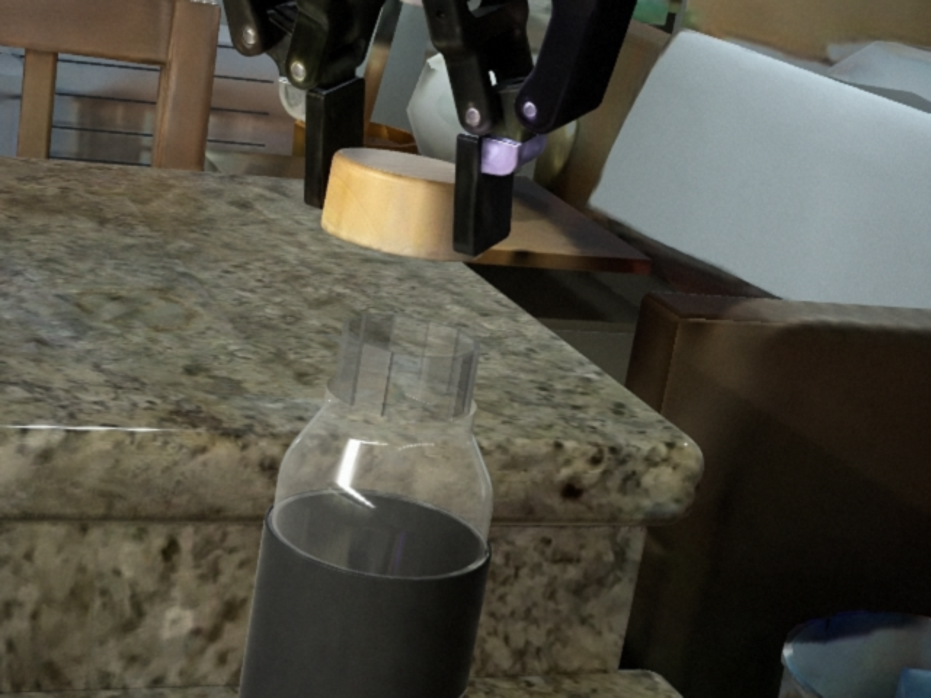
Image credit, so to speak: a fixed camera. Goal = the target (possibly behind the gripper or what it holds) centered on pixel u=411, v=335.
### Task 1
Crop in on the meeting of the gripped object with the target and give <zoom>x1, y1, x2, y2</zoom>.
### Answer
<zoom>230, 140, 600, 510</zoom>
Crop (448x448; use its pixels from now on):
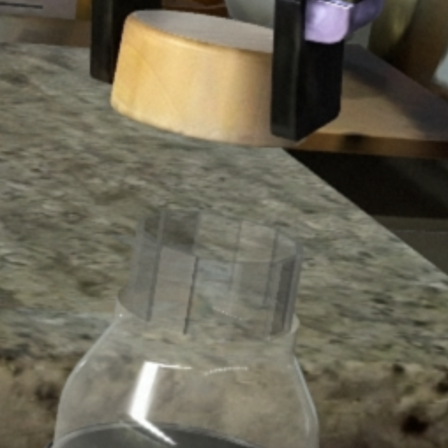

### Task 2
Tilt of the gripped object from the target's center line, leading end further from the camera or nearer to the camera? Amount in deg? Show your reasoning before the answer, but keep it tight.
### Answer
If it were straight, the gripped object would be seen about 77° from end-on
It's seen about 79° from end-on
Its rear end leans 79 - 77 = 2° further from the camera, so its leading end points nearer to the camera
Final answer: Nearer, 2°

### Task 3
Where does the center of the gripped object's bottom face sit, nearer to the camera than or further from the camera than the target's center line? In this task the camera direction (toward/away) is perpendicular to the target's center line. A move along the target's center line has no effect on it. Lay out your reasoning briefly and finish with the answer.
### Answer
Leading end at (207, 122), target at (220, 236)
Gap along the axis ≈ 27.7 mm
Pushed straight on, it lands at (190, 227)
Its miss has a component of 4.0 px further from the camera
Scale that way ≈ 1.1 px/mm
Offset = 4.0 / 1.1 = 3.6 mm
Final answer: Further

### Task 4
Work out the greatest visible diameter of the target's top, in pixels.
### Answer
171 px

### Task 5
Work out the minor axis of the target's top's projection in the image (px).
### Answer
47 px

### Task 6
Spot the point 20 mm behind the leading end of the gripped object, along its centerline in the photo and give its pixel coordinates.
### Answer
(223, 44)

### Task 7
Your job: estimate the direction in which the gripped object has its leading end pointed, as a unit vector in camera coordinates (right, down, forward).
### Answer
[-0.19, 0.95, 0.23]

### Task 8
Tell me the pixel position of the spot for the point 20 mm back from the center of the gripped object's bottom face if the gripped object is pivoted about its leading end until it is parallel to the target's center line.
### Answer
(220, 44)
